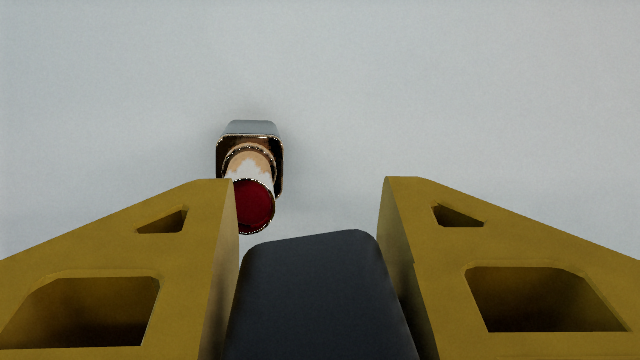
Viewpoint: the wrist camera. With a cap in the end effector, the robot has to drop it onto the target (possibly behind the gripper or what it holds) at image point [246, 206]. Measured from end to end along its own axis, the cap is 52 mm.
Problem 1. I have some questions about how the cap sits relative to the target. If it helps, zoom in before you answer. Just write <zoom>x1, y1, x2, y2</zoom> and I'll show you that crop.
<zoom>120, 90, 390, 360</zoom>
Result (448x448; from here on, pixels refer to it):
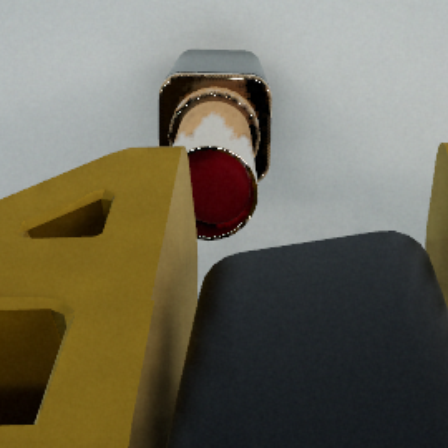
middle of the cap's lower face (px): [326, 348]
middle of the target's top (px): [209, 193]
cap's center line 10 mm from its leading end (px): [333, 433]
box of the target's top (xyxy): [159, 144, 259, 241]
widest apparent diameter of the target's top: 100 px
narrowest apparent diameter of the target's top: 96 px
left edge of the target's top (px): [159, 194]
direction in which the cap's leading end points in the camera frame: [-0.04, -0.27, 0.96]
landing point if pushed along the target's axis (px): [295, 227]
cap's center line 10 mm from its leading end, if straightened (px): [344, 416]
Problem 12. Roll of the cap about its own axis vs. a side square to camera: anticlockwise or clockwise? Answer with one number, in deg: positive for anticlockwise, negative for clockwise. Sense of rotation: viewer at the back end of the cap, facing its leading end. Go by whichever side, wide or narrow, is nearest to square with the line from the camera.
5
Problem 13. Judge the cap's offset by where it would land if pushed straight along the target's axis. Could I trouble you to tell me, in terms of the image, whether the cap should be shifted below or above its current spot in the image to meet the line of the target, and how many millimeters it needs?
Above, 3 mm
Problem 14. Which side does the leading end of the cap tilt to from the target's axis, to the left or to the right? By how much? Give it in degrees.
4° right
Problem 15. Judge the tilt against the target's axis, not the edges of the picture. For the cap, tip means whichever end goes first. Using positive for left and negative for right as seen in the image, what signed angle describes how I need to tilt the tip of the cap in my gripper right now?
4°
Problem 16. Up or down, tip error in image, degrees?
Up 6°
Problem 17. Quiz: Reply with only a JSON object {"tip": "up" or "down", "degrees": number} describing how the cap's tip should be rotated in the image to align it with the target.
{"tip": "down", "degrees": 6}
